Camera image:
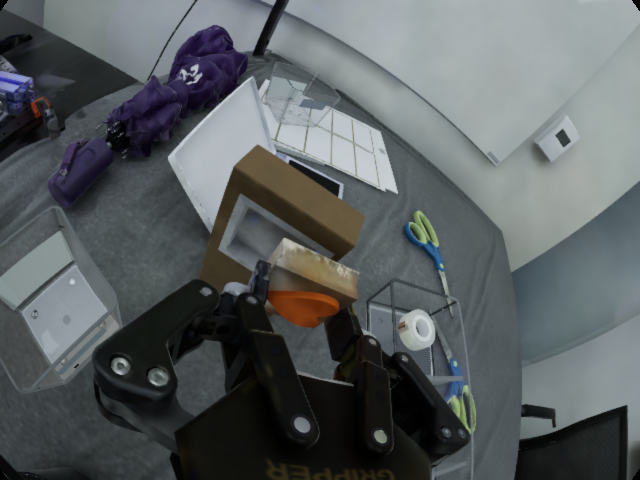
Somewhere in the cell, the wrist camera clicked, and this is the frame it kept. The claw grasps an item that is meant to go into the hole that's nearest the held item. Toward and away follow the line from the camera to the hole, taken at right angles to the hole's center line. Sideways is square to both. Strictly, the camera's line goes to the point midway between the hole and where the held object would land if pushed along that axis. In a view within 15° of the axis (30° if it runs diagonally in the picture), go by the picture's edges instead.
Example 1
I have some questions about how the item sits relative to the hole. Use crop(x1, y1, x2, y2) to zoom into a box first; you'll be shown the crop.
crop(180, 110, 450, 380)
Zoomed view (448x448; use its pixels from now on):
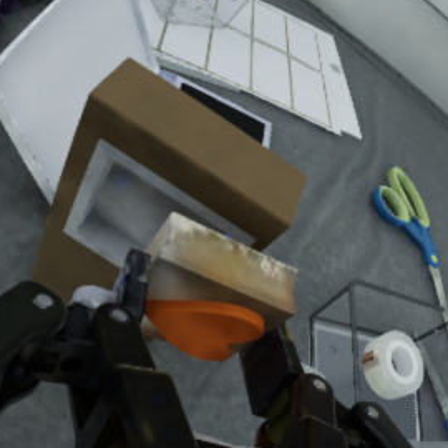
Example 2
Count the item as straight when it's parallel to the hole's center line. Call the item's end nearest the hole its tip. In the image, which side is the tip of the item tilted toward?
Left
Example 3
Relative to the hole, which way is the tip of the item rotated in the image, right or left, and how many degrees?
Left, 9.6 degrees
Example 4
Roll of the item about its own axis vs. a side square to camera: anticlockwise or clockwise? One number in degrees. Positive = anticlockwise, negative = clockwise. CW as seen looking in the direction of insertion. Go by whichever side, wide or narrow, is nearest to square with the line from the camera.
-20.0
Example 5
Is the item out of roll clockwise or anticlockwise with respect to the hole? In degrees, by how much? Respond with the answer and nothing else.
0.3° anticlockwise
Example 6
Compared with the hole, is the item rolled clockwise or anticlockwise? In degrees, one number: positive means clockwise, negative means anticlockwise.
-0.3
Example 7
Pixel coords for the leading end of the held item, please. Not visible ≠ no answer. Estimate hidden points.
[204, 276]
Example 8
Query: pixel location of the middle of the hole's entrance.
[146, 235]
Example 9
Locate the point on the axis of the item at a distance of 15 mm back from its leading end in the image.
[197, 311]
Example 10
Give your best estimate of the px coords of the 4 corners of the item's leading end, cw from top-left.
[172, 209], [298, 269], [228, 324], [123, 281]
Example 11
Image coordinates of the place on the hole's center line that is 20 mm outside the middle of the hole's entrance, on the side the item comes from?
[123, 274]
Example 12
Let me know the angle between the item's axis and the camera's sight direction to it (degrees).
55.3
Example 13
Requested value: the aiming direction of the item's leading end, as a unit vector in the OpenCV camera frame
[0.13, -0.72, 0.68]
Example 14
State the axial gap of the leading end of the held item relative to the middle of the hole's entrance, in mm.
8.4
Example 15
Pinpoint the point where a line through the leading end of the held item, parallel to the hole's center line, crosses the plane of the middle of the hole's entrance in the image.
[212, 259]
